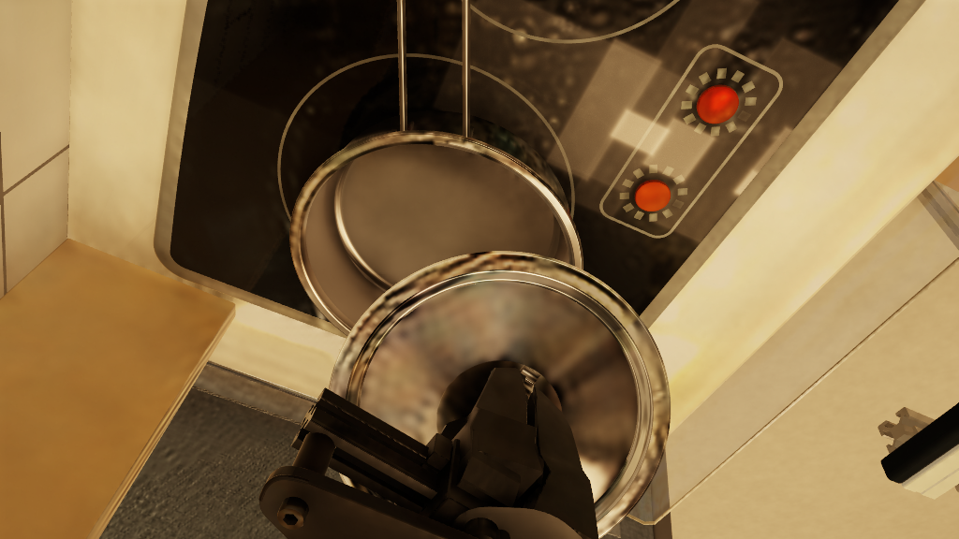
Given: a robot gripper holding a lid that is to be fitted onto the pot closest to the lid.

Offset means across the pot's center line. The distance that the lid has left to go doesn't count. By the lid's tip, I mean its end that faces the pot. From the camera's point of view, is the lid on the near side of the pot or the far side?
The far side.
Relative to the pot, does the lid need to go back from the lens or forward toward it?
Forward toward the lens, 15 mm.
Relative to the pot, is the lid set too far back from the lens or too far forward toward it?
Too far back from the lens, 15 mm.
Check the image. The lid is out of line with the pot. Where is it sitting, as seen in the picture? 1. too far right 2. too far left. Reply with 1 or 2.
1
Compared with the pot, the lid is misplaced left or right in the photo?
Right
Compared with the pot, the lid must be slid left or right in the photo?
Left
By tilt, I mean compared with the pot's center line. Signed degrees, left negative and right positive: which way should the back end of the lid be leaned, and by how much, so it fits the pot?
-3°
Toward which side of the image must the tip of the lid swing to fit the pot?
Right
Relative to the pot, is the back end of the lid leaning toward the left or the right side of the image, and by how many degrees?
Toward the right side, 3 degrees
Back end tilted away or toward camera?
toward
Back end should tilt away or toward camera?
away
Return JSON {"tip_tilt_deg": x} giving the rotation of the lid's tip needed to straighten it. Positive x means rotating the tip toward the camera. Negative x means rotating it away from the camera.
{"tip_tilt_deg": 26}
